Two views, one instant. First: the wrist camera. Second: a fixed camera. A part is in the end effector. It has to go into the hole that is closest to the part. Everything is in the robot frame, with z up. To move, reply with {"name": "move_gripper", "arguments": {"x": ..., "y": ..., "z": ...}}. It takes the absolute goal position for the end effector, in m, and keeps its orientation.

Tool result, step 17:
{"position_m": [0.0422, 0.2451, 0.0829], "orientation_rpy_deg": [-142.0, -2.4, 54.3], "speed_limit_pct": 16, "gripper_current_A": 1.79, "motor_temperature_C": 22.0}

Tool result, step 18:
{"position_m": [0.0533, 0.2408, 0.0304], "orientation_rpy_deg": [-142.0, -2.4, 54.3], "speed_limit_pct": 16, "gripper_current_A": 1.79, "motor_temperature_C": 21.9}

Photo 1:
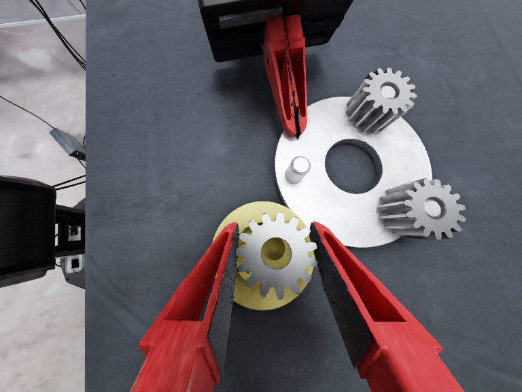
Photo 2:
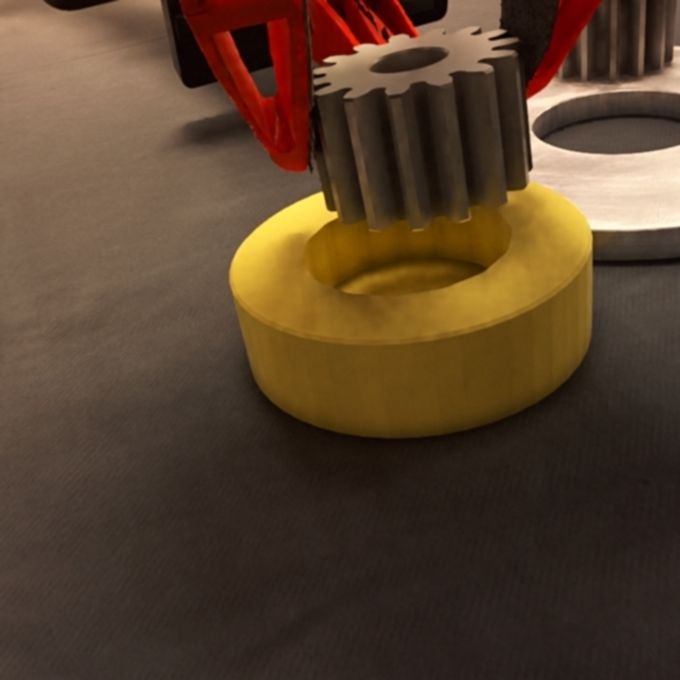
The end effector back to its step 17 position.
{"name": "move_gripper", "arguments": {"x": 0.0422, "y": 0.2451, "z": 0.0829}}
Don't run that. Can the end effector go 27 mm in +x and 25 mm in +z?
{"name": "move_gripper", "arguments": {"x": 0.0803, "y": 0.2408, "z": 0.0554}}
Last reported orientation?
[-142.0, -2.4, 54.3]
